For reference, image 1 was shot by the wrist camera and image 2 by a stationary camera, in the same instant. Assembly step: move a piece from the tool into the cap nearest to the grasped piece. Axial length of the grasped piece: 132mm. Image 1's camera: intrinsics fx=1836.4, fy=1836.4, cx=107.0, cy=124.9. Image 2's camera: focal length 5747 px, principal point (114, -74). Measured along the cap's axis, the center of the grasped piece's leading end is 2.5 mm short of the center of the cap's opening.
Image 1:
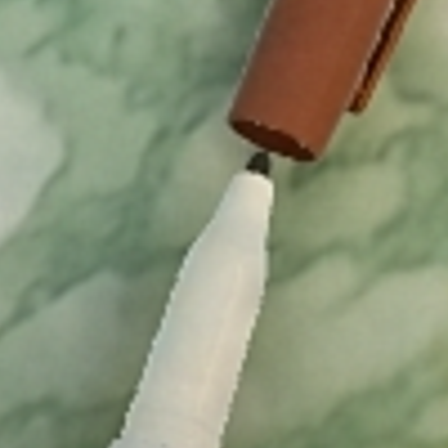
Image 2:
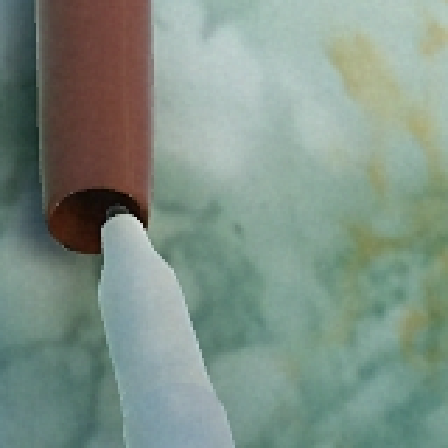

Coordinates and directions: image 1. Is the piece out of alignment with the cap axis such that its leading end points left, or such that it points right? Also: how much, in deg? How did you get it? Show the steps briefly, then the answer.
Leading end at (264, 151)
20 mm back along its center line: (204, 334)
If it were straight, that would be at (184, 336)
The difference has a component of 17.1 px right
At about 10.49 px/mm, that's 17.1 / 10.49 = 1.6 mm
Its rear end leans asin(1.6 / 20) = 5° that way, so its leading end points left
Answer: Left, 5°
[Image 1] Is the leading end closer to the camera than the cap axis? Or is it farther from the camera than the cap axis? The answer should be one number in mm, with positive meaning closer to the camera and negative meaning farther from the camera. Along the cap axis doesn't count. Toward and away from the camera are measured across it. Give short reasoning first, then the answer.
Image 1: leading end at (264, 151), cap at (272, 141)
Image 2: leading end at (115, 207), cap at (97, 220)
Let g be the gap along the axis, d the offset away from image 1's camera, and s the offset to the right in image 1
s ≈ -0.4 mm
In image 1 it looks 1.3 mm out along the axis: 0.97 g + 0.24 d = 1.3
In image 2 it looks 1.8 mm across the axis (right is positive): -0.45 d + 0.89 s = 1.8
Solving: g = 2.5 mm, d = -4.8 mm
Answer: 4.8
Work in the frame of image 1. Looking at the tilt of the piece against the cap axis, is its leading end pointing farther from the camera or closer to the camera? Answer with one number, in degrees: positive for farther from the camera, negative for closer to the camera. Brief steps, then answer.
If it were straight, the piece would be seen about 77° from end-on
It's seen about 66° from end-on
Its rear end leans 77 - 66 = 11° closer to the camera, so its leading end points farther from the camera
Answer: 11
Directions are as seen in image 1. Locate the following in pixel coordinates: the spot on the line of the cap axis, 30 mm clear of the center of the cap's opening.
(156, 413)
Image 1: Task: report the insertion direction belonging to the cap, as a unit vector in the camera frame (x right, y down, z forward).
[0.40, -0.89, 0.21]
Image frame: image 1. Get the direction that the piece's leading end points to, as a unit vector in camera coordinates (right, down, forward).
[0.32, -0.86, 0.39]
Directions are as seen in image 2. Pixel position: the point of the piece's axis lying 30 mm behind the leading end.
(168, 404)
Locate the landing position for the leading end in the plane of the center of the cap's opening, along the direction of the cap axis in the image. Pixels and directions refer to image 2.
(115, 189)
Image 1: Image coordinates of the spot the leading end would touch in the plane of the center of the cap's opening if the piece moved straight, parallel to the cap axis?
(273, 128)
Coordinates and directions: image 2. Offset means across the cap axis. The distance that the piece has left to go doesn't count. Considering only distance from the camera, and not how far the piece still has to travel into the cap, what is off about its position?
It is too close to the camera
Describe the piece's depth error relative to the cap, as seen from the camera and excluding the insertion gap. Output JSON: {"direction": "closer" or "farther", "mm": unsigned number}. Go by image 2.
{"direction": "closer", "mm": 4.6}
